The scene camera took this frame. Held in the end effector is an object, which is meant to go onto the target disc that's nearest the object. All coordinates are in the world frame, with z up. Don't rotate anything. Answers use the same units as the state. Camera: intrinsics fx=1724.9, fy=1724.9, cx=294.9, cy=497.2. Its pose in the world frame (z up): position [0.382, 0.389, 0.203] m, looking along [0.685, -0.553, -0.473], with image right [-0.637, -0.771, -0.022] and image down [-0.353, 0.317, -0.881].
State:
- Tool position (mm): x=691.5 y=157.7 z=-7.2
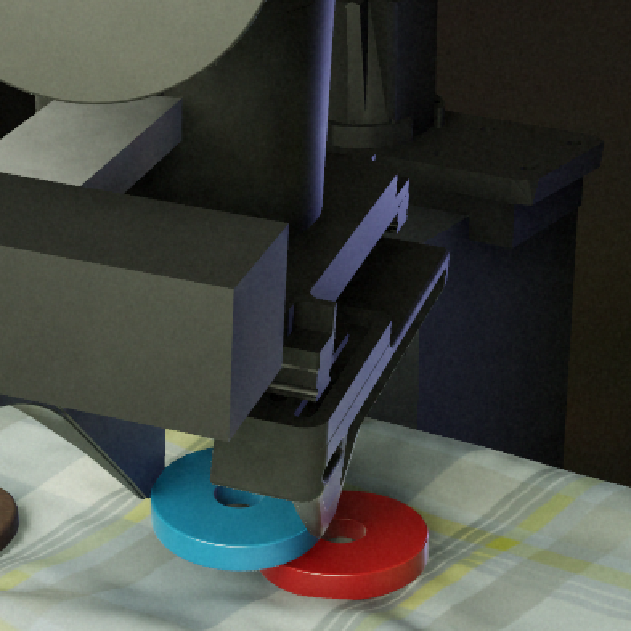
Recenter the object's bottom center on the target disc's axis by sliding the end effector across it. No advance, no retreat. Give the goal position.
x=674.6 y=137.3 z=-7.2
